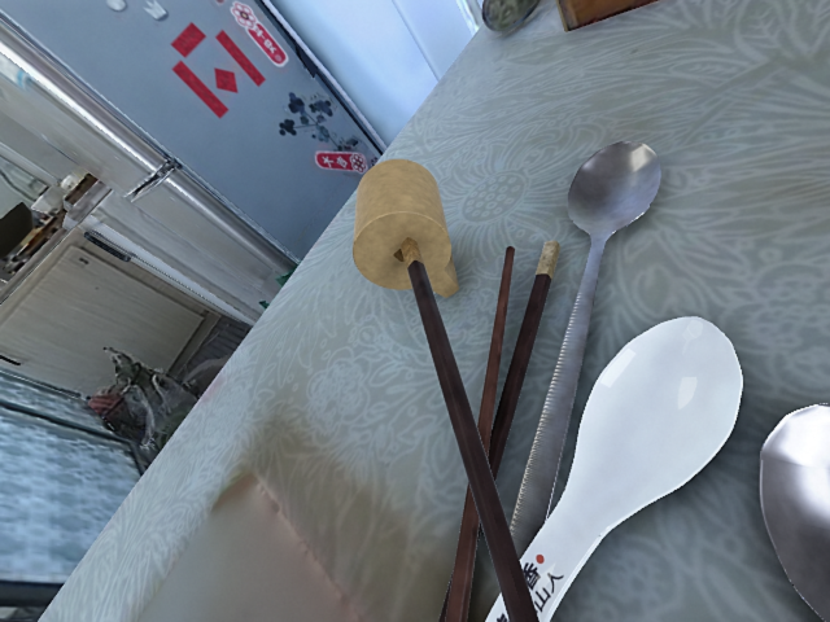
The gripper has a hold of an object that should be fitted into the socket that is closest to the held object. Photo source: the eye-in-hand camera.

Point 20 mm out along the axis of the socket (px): (404, 280)
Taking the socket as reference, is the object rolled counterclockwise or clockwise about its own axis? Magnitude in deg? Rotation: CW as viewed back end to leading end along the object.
Can't tell exactly from this view: probably between 11° clockwise and 19° counterclockwise. A closer look or another angle would help.
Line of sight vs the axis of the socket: 38°
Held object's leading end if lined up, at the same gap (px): (402, 257)
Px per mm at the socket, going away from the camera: 1.5
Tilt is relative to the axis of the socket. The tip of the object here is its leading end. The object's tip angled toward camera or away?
away
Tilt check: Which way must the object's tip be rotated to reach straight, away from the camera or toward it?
The tip must be rotated 6° toward the camera.
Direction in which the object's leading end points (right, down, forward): [-0.17, -0.64, 0.75]
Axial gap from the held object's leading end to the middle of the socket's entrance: 2.5 mm
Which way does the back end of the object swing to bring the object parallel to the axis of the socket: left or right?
Left
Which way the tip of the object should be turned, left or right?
It should be turned to the right.
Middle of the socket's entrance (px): (402, 254)
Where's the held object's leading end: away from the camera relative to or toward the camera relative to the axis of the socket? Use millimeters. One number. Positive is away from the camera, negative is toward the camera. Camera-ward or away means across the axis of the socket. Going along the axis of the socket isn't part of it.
-8.9
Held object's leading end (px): (408, 243)
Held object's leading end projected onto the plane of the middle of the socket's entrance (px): (408, 240)
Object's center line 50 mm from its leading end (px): (427, 305)
